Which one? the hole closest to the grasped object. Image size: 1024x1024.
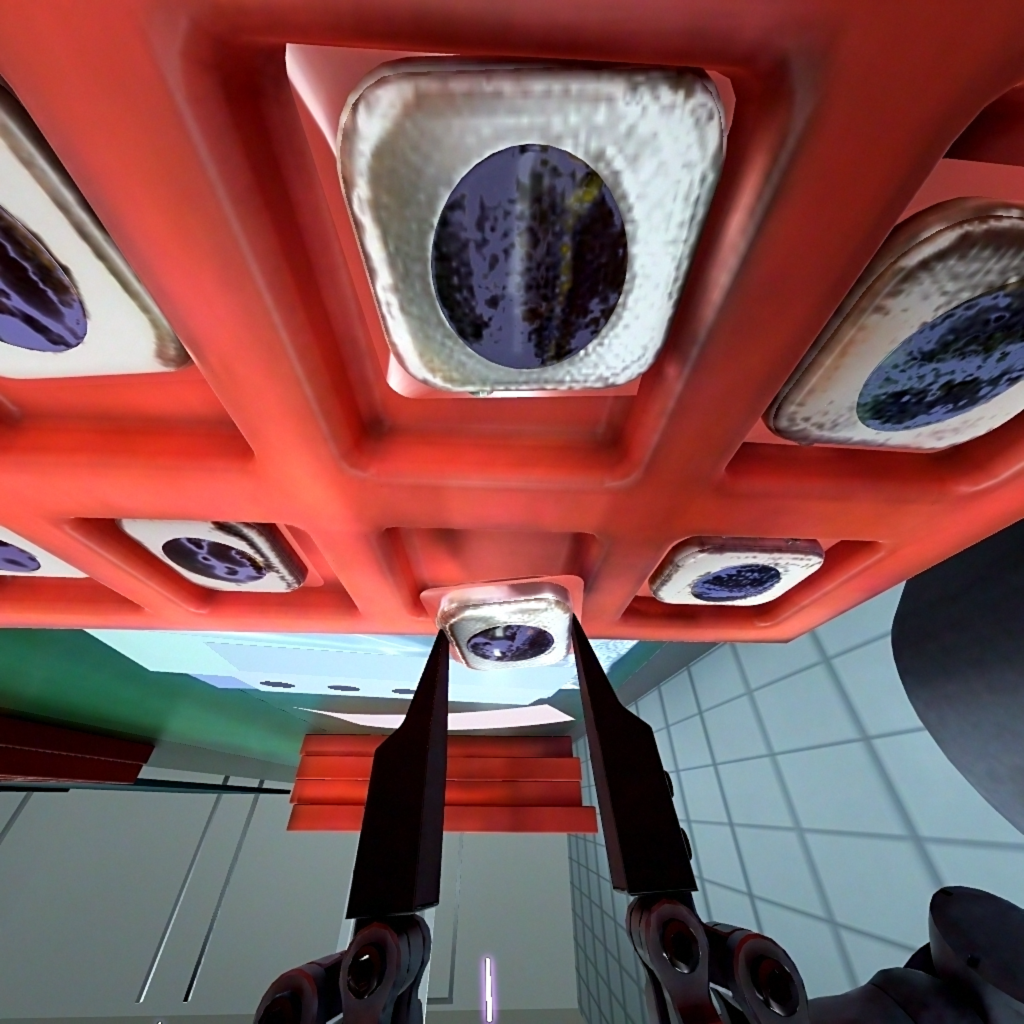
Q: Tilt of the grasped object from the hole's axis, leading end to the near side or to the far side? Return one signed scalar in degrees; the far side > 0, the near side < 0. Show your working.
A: If it were straight, the grasped object would be seen about 67° from end-on
It's seen about 62° from end-on
Its tail end leans 67 - 62 = 5° to the near side, so its leading end points to the far side
So: +5
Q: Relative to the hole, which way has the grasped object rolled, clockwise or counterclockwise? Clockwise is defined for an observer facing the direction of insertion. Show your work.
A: Across its leading end, its midline runs from (448, 620) to (569, 608)
Matched to the hole, that would run from (447, 615) to (569, 613)
So it's rolled about 9° counterclockwise
So: counterclockwise
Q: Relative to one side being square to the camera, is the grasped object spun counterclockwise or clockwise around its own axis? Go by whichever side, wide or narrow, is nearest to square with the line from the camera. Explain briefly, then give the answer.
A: Across its leading end, its midline runs from (448, 620) to (569, 608)
Square to the camera, that would run from (447, 617) to (569, 611)
So it's rolled about 5° counterclockwise
So: counterclockwise
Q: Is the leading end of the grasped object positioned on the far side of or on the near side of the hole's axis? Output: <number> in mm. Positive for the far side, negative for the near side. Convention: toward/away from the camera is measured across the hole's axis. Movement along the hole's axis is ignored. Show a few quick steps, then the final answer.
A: Leading end at (509, 614), hole at (491, 585)
Gap along the axis ≈ 5.6 mm
Pushed straight in, it lands at (509, 598)
Its miss has a component of 12.2 px to the far side
Scale that way ≈ 1.41 px/mm
Offset = 12.2 / 1.41 = 8.7 mm
So: +8.7
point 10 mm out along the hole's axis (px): (489, 616)
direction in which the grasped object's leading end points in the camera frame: [-0.05, -0.73, 0.68]
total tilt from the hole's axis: 6°
